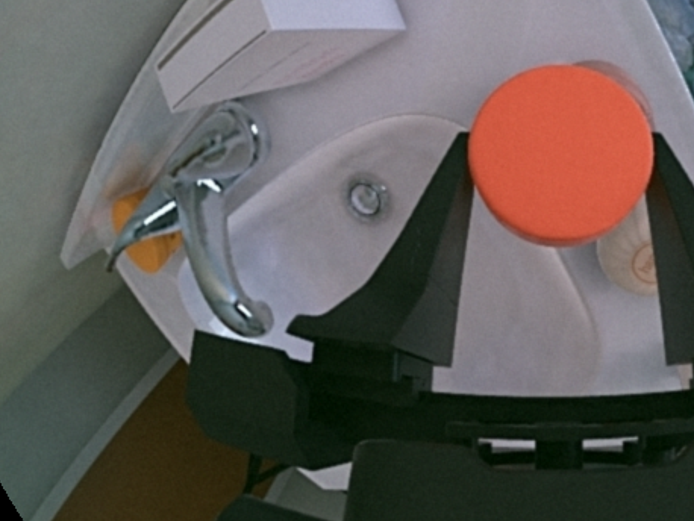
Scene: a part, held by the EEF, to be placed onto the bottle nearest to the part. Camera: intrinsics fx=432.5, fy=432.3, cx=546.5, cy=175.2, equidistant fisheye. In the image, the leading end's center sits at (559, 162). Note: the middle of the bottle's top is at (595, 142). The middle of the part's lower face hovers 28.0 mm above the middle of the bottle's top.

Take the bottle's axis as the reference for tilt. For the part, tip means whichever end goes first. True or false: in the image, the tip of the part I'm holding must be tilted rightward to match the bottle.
True
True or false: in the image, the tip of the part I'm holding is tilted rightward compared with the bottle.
False
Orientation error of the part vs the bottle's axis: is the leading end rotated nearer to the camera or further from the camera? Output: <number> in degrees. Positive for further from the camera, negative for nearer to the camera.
38
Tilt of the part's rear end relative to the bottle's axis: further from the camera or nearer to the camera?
Nearer
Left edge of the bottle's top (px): (533, 139)
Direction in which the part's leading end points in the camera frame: [0.00, 0.27, 0.96]
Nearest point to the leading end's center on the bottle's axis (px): (597, 168)
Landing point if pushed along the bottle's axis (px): (563, 137)
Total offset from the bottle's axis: 12.5 mm
